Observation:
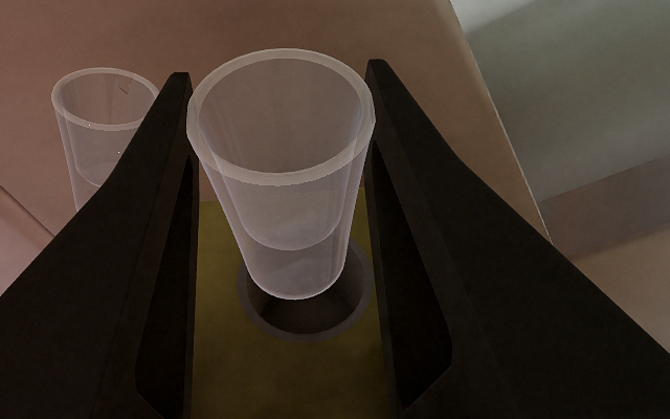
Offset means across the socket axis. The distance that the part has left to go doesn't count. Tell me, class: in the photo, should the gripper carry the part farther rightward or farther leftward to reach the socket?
It should carry it farther rightward.
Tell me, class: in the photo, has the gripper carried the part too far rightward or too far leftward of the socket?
It has carried it too far leftward.
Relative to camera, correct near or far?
Near
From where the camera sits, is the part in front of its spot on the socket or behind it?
behind
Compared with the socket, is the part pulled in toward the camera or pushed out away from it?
Pushed out
